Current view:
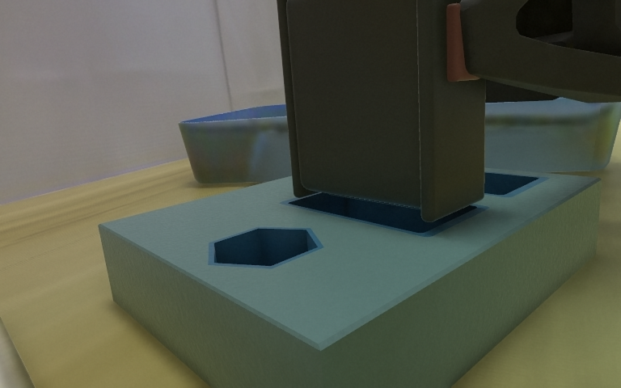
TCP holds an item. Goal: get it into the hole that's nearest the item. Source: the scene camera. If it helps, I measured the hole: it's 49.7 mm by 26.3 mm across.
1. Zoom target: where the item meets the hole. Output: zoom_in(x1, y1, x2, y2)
zoom_in(250, 0, 590, 340)
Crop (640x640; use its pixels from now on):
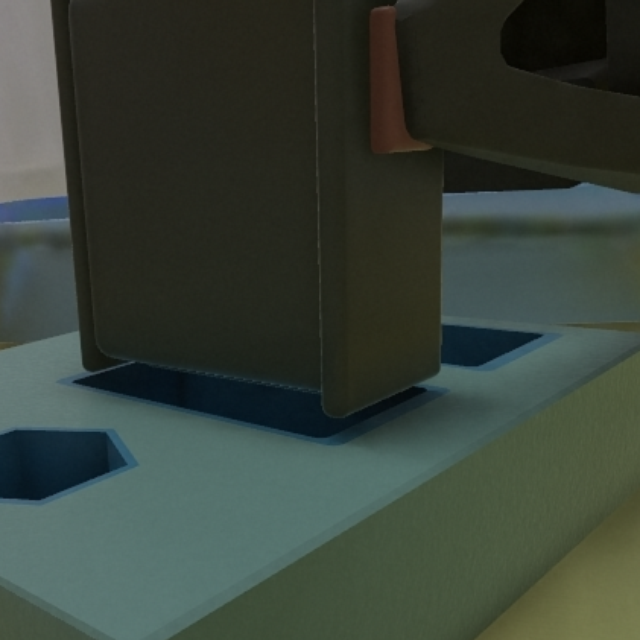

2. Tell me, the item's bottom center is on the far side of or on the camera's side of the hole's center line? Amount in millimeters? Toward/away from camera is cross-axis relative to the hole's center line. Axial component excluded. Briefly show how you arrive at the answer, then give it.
Bottom at (248, 380), hole at (235, 385)
Gap along the axis ≈ 1.1 mm
Pushed straight in, it lands at (248, 387)
Its miss has a component of 3.1 px towards the camera
Scale that way ≈ 1.79 px/mm
Offset = 3.1 / 1.79 = 1.7 mm
Answer: 1.7 mm to the camera's side

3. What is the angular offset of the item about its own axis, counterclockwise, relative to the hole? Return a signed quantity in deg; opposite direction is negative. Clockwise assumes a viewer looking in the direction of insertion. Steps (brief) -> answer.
Across its bottom, its midline runs from (137, 362) to (394, 404)
Matched to the hole, that would run from (138, 362) to (393, 405)
So it's rolled about 1° counterclockwise
Answer: 1

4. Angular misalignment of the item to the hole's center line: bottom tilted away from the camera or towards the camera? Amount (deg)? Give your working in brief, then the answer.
Bottom at (248, 380)
50 mm back along its center line: (233, 30)
If it were straight, that would be at (233, 29)
The difference has a component of 0.7 px away from the camera
At about 1.0 px/mm, that's 0.7 / 1.0 = 0.7 mm
Its upper end leans asin(0.7 / 50) = 1° that way, so its bottom points towards the camera
Answer: 1 deg towards

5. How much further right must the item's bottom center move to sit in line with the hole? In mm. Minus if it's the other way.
-1.9

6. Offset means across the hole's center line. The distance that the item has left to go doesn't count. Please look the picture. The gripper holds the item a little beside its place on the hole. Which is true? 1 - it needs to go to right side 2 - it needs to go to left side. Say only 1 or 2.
2
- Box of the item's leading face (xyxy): [82, 348, 440, 429]
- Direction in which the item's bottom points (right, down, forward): [0.08, 0.97, 0.23]
